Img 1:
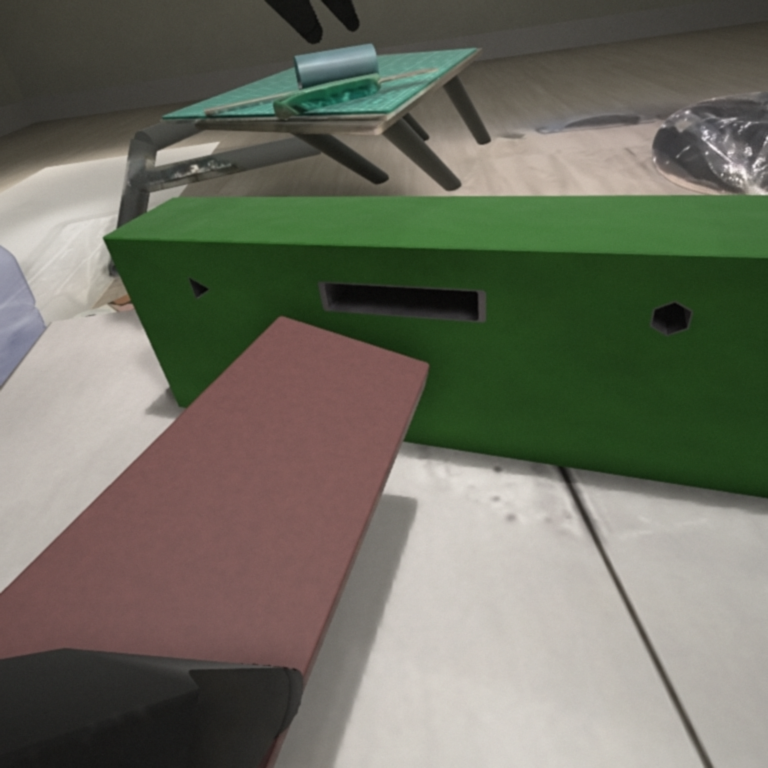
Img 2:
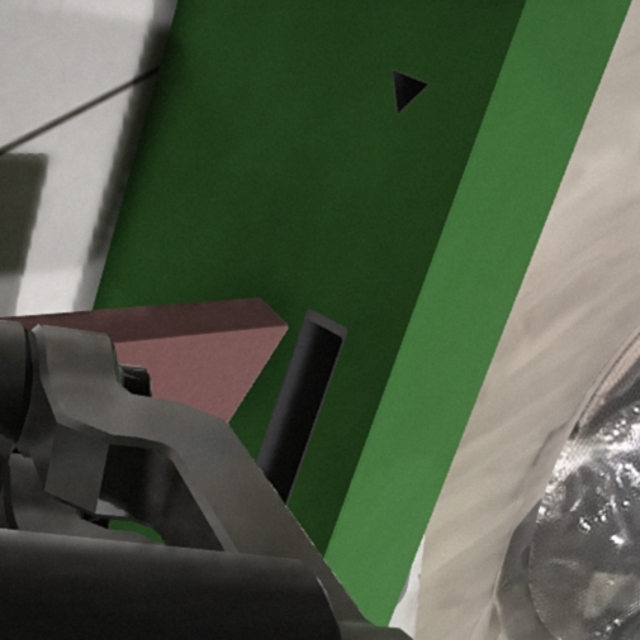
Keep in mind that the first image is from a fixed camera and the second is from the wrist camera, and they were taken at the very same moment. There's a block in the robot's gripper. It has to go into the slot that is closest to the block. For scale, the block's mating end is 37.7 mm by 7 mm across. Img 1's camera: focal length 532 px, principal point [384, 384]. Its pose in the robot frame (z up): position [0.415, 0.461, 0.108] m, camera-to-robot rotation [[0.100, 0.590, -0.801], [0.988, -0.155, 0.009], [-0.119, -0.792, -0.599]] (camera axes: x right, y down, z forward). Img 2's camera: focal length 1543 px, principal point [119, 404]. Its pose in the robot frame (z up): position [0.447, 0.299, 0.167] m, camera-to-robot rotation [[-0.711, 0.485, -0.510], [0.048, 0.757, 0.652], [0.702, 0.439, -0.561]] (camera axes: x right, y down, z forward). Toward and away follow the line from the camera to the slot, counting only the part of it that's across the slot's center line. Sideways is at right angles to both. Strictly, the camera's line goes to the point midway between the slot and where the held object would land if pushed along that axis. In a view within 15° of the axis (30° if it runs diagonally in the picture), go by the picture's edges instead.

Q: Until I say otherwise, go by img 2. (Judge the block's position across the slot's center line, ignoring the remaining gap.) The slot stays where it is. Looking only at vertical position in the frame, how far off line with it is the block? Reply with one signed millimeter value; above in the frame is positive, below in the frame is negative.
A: +8 mm

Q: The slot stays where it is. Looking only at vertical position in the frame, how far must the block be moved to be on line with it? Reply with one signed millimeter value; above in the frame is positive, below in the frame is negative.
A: -8 mm

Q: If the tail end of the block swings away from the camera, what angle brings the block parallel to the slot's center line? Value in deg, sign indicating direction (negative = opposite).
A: 0

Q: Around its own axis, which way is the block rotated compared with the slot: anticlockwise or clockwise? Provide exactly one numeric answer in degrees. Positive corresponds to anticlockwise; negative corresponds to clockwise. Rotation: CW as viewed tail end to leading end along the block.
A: -15

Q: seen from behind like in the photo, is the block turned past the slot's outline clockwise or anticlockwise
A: clockwise
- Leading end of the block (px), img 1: [352, 350]
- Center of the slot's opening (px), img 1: [398, 301]
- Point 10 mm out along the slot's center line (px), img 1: [385, 322]
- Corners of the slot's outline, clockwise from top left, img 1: [323, 282], [478, 291], [478, 320], [329, 309]
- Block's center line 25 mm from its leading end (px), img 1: [304, 421]
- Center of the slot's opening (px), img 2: [288, 434]
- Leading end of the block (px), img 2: [221, 399]
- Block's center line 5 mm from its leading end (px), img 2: [201, 403]
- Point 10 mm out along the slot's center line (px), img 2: [251, 442]
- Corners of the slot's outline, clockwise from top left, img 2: [306, 318], [343, 337], [271, 545], [237, 523]
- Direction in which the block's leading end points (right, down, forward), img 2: [0.66, -0.12, 0.74]
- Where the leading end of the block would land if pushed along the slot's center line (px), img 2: [280, 388]
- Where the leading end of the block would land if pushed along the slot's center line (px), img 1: [376, 314]
